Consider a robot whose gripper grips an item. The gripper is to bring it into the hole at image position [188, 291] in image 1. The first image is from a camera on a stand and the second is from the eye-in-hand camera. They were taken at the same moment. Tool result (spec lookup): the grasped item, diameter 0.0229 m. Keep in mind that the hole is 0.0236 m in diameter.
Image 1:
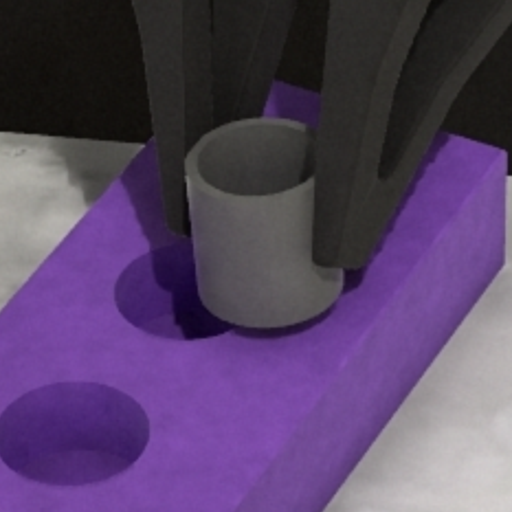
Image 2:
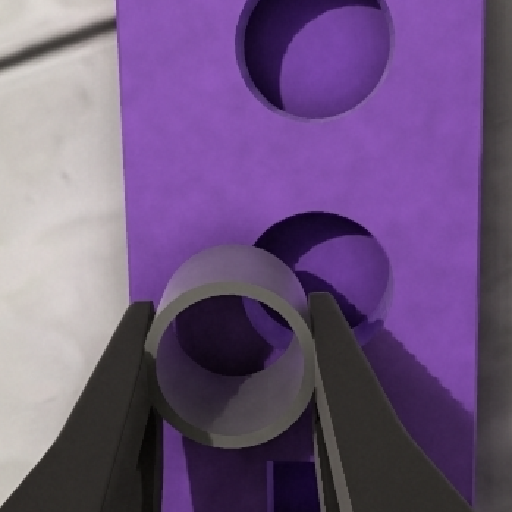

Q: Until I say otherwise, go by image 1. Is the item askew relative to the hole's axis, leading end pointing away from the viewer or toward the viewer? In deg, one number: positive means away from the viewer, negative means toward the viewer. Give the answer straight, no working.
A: -4

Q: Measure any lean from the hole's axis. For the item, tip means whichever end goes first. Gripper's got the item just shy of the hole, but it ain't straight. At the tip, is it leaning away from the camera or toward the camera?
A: Toward

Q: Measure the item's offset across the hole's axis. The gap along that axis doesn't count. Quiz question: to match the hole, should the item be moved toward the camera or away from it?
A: Away from it

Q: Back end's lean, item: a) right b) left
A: b

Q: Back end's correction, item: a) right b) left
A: a

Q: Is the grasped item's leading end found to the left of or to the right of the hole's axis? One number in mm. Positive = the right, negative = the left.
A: +13.0

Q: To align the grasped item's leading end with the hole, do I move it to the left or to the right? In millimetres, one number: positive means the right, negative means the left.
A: -13.0
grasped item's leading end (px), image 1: x=270, y=283
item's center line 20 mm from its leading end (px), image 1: x=261, y=180
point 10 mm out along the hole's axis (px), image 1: x=186, y=242
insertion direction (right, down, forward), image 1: [-0.04, 0.78, 0.63]
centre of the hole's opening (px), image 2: x=316, y=287
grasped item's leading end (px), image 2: x=234, y=316
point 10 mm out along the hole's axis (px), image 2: x=314, y=301
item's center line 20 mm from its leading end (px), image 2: x=230, y=356
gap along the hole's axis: 3.2 mm
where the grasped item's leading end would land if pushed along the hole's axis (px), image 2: x=236, y=311
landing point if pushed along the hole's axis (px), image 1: x=271, y=299

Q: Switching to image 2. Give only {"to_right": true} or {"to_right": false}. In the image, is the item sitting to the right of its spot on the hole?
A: {"to_right": false}

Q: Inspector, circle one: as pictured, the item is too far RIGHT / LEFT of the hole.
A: Left
